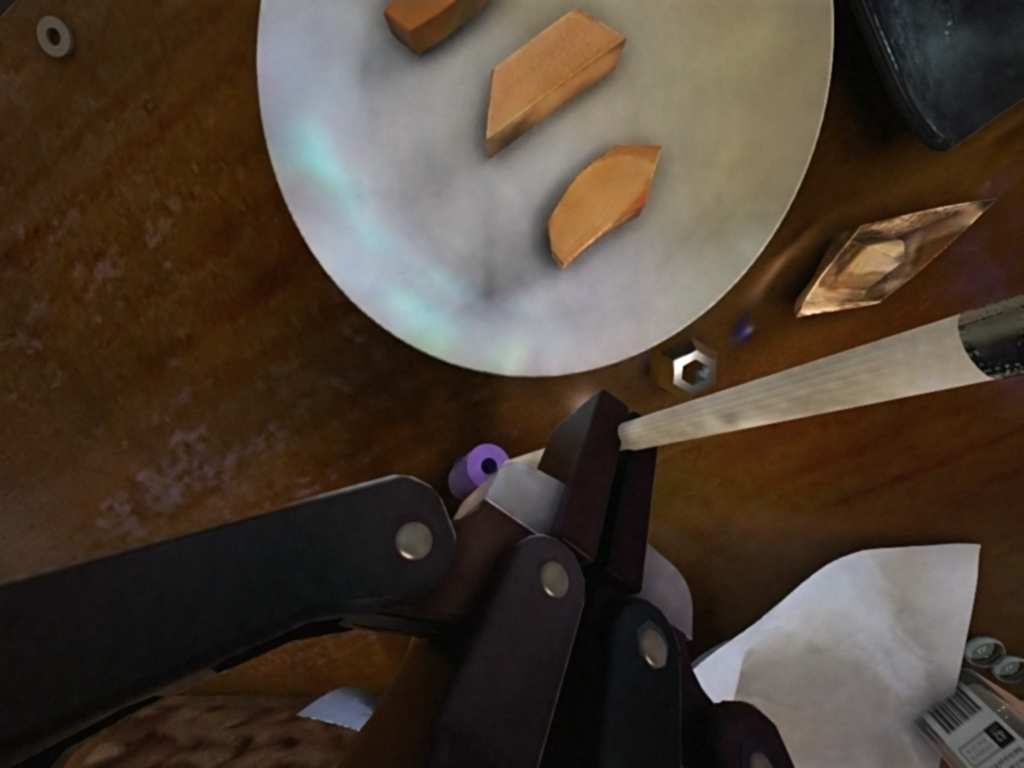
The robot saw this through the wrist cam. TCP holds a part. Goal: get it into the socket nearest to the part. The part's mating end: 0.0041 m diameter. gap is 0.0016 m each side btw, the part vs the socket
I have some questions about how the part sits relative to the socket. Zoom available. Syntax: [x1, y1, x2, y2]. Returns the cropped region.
[450, 410, 550, 510]
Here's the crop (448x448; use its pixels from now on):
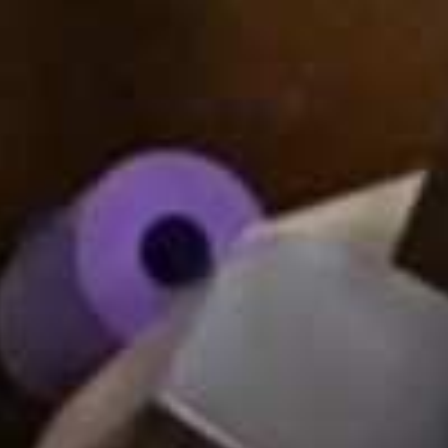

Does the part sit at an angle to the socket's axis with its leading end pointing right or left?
Right

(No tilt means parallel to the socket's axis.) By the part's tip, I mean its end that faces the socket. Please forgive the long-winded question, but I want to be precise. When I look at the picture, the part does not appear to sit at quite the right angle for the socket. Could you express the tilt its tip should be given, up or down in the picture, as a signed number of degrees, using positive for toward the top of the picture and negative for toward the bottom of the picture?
-7°

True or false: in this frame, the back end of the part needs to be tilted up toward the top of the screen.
True

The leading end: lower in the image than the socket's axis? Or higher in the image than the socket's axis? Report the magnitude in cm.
Lower, 0.24 cm

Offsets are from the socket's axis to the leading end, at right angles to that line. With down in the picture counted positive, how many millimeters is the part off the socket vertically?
2.4 mm
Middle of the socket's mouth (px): (175, 251)
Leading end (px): (204, 273)
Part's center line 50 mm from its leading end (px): (384, 228)
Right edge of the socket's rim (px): (210, 253)
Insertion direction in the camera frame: [-0.34, 0.38, 0.86]
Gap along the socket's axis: 0.18 cm
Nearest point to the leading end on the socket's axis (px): (180, 247)
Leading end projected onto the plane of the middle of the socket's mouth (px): (198, 277)
